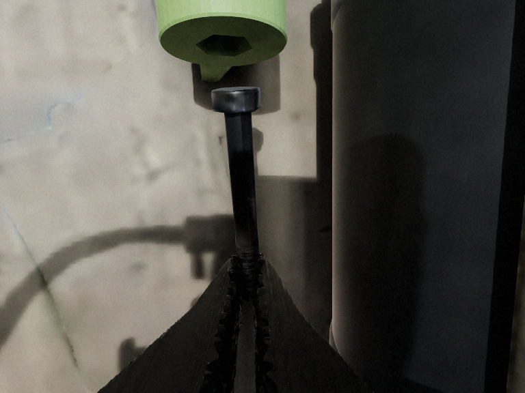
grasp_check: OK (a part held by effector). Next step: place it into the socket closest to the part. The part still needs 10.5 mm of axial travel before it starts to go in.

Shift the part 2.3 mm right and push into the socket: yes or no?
No. That move goes the wrong way. Swing the part's rear end 18° to the near side, pivoting on its leading end. Move the part 2.3 mm left. Then guide it straight in.

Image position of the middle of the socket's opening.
[224, 46]

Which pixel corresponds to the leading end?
[235, 88]

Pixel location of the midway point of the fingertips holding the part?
[249, 270]

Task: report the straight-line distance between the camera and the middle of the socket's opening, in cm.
8.4 cm

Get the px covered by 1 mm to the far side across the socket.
1.5

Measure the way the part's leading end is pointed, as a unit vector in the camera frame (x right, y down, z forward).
[-0.04, -0.90, -0.43]

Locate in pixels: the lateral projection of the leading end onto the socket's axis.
[227, 88]

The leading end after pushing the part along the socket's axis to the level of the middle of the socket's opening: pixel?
[233, 46]
